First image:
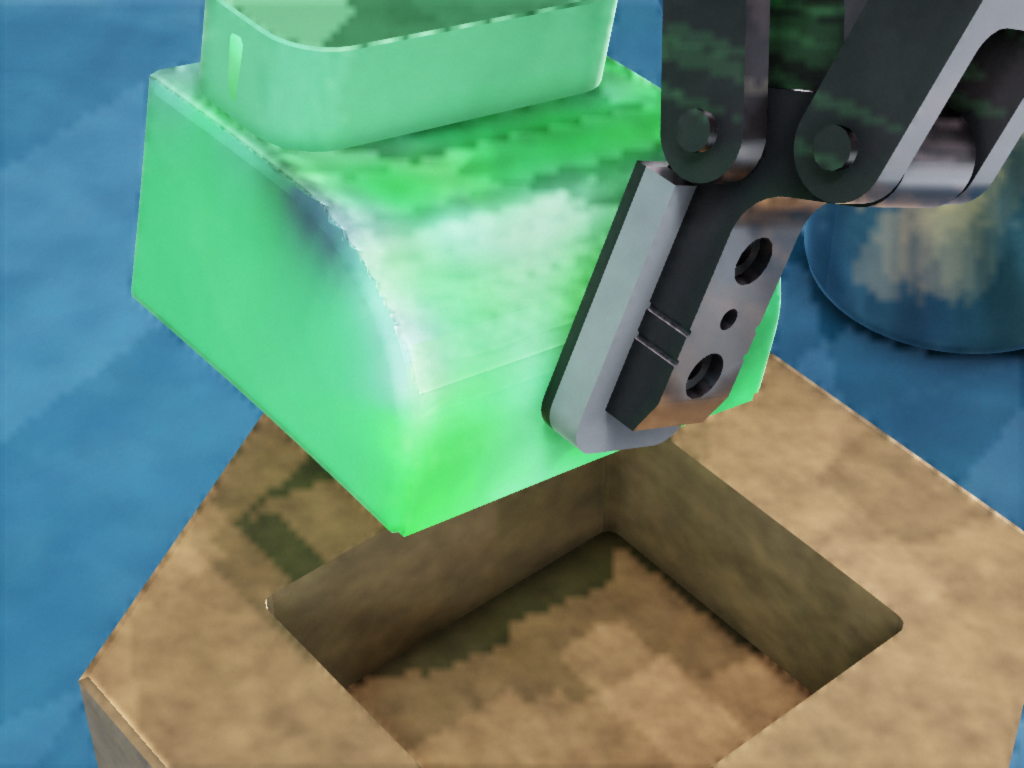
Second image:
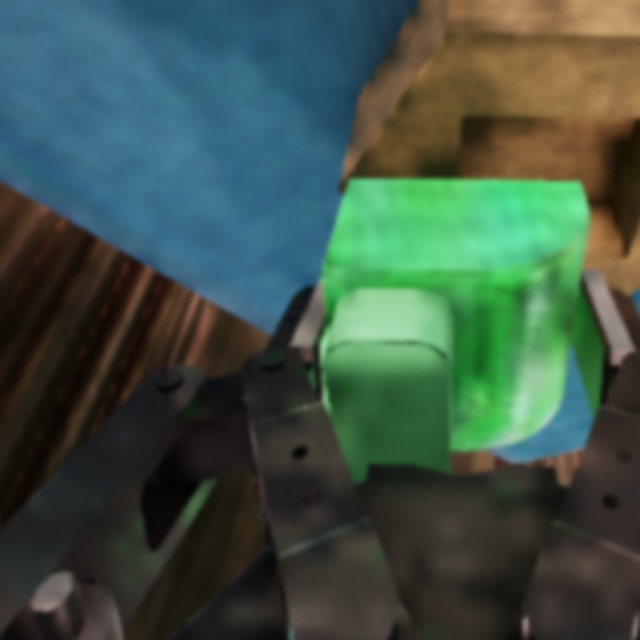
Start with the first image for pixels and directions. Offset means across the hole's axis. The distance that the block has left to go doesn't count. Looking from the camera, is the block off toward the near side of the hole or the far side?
Far side
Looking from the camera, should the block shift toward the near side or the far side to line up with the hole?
Near side
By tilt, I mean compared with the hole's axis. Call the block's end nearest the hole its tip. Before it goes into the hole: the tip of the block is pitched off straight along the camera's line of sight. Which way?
Toward the lens
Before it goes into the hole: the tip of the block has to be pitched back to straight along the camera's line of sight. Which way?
Away from the lens
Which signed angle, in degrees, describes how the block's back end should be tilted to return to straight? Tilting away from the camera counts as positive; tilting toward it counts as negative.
-8°
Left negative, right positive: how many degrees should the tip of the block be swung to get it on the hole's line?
9°
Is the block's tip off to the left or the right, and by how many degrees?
The left, 9°
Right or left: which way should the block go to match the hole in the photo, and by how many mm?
Right, 19 mm
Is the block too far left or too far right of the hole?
left
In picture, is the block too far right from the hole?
No
